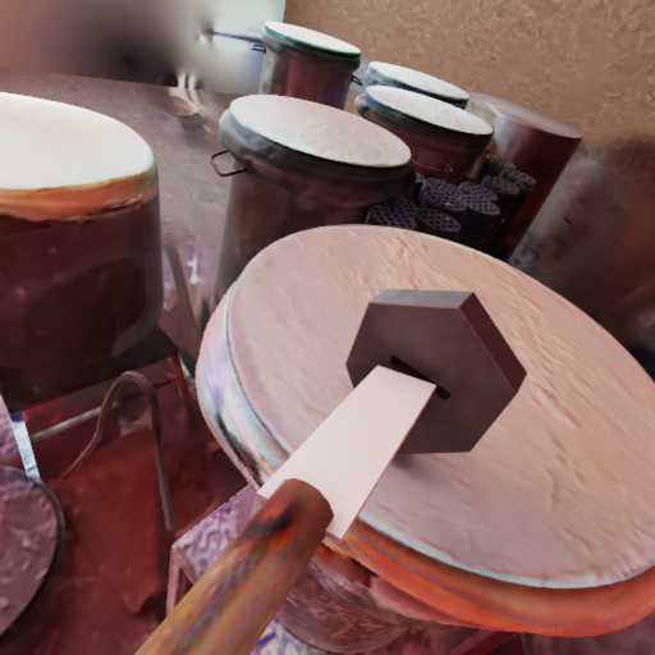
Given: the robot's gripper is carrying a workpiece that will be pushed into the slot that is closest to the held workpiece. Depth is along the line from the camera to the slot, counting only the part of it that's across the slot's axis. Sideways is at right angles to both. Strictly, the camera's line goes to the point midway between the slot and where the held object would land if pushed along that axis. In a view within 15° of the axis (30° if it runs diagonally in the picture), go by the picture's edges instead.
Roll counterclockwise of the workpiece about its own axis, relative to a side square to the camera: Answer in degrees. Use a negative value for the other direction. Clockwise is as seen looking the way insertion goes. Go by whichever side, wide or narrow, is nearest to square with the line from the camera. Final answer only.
22.2
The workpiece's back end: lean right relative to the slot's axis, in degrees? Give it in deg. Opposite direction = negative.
3.2
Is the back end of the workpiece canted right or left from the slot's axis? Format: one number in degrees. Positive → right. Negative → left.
3.2
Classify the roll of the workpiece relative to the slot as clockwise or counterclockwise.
Counterclockwise
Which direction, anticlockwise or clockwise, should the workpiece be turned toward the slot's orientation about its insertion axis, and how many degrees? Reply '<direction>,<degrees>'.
clockwise,15.5
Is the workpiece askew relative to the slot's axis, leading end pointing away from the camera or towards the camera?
Away
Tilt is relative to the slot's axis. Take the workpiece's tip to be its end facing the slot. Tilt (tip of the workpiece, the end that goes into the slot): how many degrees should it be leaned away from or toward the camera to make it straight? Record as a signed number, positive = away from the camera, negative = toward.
-7.1°
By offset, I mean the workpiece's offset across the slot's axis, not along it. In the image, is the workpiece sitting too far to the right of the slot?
No
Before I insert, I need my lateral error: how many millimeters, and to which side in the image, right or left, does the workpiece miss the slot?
5.1 mm, left
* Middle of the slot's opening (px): x=419, y=377
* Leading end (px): x=405, y=376
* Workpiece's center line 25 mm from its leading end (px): x=385, y=402
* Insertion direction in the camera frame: [0.58, -0.41, 0.70]
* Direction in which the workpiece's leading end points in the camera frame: [0.49, -0.36, 0.79]
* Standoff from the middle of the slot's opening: 0.0077 m
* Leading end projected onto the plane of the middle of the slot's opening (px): x=412, y=368
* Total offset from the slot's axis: 0.0054 m
